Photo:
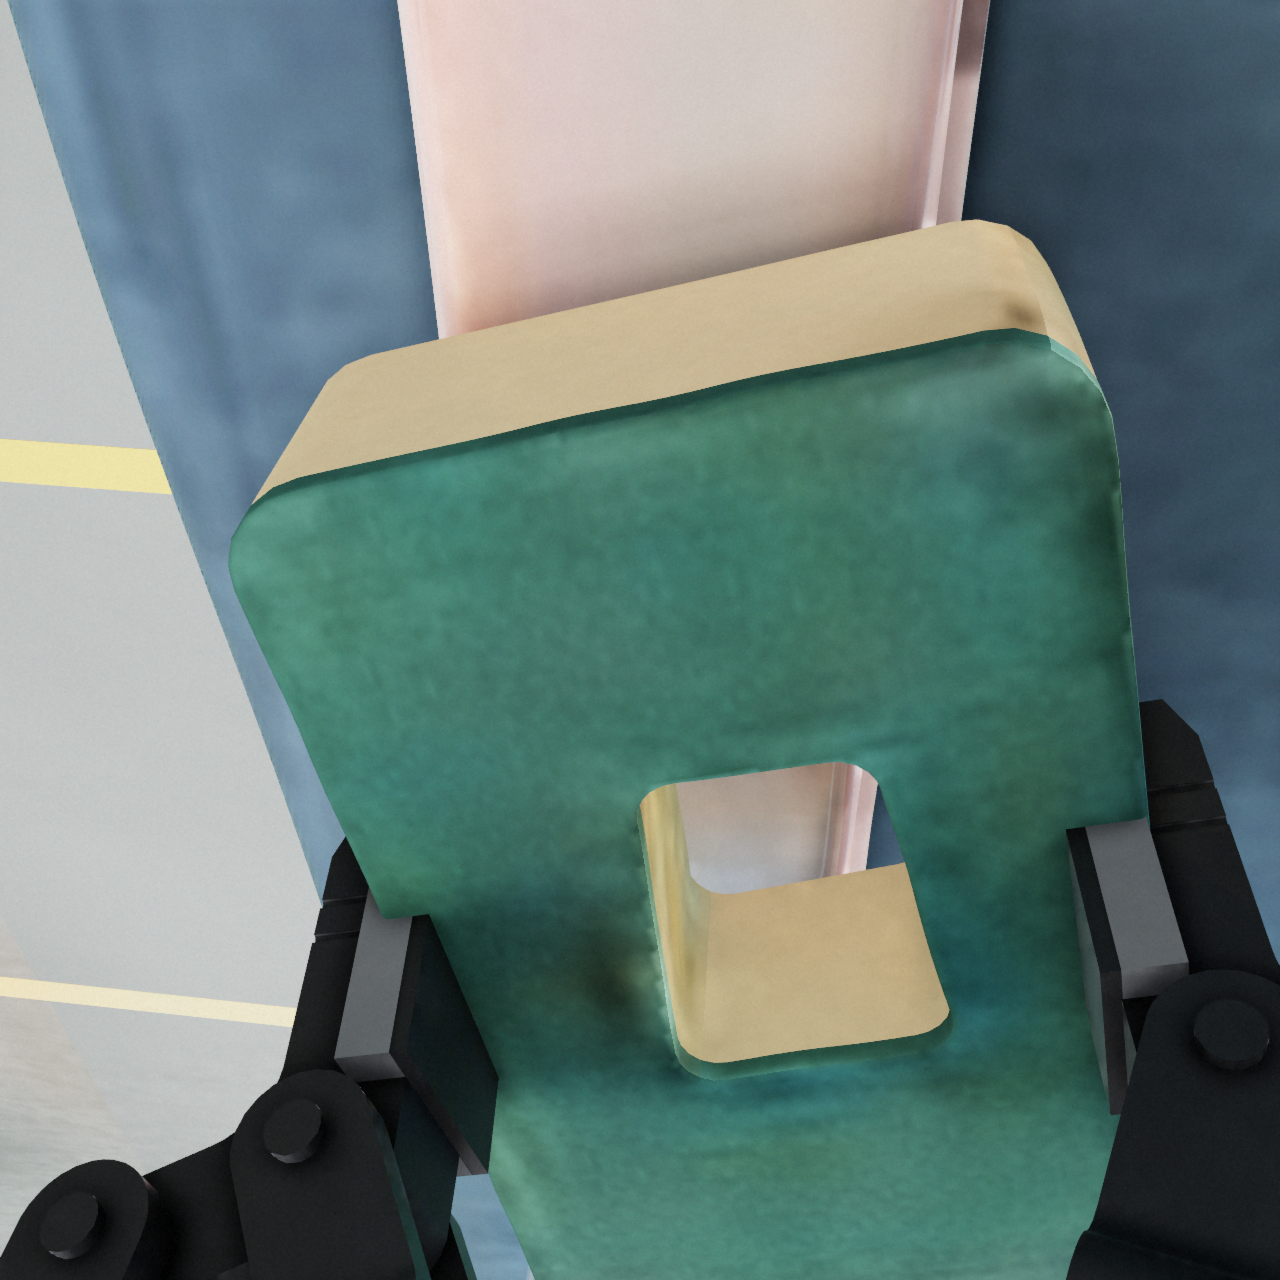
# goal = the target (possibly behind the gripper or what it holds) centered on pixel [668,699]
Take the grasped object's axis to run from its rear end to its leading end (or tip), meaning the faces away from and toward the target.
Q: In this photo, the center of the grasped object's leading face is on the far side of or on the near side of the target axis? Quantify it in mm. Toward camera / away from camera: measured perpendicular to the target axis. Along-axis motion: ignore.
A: near side, 5 mm

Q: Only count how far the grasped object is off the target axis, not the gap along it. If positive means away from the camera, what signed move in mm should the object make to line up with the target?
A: +5 mm

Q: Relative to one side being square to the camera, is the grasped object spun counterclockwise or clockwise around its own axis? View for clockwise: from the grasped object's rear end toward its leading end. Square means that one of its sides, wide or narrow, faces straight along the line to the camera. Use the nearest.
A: counterclockwise

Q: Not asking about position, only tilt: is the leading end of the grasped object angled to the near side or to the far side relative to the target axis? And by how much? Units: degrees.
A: far side, 10°

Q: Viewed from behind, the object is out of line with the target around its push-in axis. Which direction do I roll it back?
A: Clockwise

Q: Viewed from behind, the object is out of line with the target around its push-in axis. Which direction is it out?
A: Counterclockwise

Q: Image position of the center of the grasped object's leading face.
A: [763, 760]

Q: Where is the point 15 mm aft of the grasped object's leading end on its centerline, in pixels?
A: [762, 852]

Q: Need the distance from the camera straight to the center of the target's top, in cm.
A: 17.3 cm

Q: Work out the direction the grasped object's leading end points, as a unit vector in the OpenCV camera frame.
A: [0.07, -0.55, 0.84]

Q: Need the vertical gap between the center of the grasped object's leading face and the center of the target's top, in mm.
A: 13 mm
